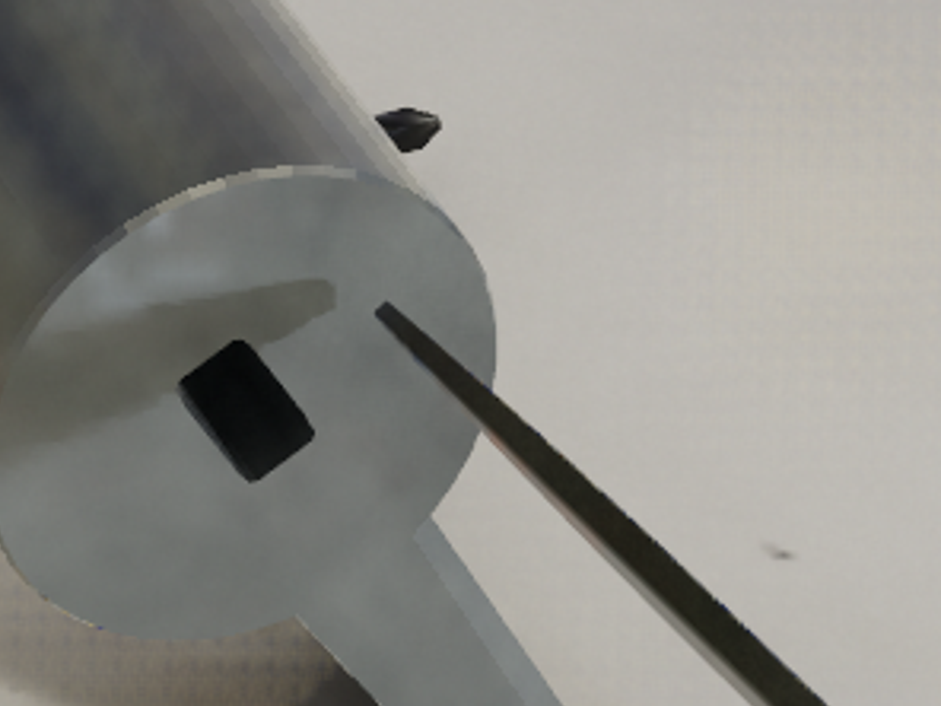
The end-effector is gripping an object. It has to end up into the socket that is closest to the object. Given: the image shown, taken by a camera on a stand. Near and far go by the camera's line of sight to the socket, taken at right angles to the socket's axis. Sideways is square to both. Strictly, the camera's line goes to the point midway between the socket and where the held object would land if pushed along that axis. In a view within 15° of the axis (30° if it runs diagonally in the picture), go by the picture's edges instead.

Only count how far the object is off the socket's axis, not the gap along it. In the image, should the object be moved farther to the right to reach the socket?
No
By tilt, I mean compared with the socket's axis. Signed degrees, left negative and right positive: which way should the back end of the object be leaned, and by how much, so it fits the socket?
-6°
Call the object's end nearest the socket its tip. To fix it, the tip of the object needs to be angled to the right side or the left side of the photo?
It needs to be angled to the right side.
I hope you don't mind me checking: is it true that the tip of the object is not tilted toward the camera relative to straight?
Yes
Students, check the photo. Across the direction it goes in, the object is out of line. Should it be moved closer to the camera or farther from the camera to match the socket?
Farther
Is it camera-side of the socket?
Yes.
